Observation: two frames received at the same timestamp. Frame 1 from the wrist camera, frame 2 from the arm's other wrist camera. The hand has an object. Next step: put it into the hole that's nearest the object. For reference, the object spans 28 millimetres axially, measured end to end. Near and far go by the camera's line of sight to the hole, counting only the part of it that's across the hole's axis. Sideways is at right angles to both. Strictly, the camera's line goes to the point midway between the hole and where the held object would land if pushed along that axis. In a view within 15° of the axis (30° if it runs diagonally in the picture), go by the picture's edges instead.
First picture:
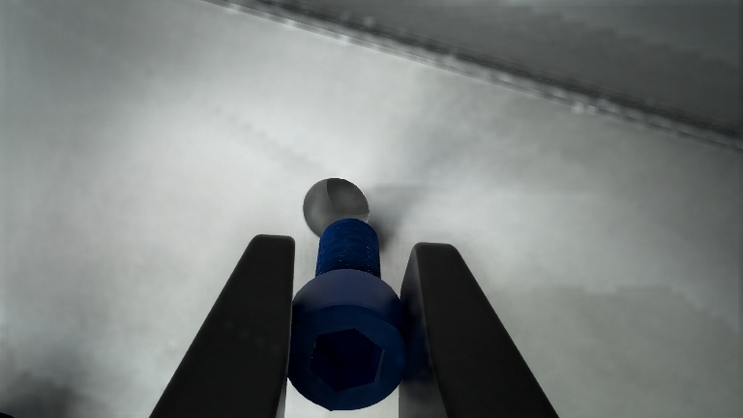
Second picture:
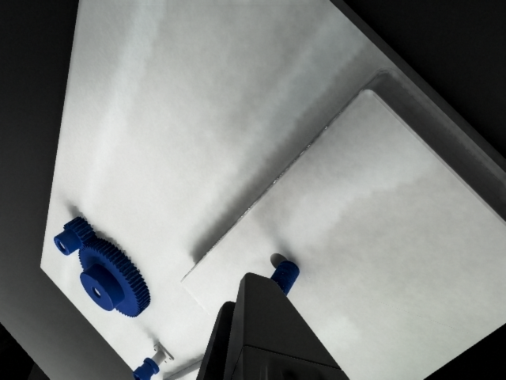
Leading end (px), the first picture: (349, 244)
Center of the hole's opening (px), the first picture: (335, 210)
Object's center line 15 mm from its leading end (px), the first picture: (347, 296)
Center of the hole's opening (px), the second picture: (280, 263)
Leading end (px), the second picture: (289, 269)
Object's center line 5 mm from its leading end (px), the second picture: (284, 277)
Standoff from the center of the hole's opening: 1 mm
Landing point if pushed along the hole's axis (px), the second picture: (290, 267)
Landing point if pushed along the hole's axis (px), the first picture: (351, 241)

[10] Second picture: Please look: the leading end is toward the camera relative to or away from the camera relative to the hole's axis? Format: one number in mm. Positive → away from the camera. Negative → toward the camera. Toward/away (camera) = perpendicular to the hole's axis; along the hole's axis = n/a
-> -3

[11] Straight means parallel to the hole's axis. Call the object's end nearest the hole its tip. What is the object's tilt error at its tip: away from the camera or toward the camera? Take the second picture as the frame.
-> The tip is off by 11° away from the camera.

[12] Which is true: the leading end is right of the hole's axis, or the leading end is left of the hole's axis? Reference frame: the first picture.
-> Right

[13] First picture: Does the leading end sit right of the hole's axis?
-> Yes

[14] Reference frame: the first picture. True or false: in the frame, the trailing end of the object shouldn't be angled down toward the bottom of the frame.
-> True

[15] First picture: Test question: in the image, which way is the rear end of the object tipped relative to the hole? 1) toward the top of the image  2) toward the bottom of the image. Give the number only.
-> 2
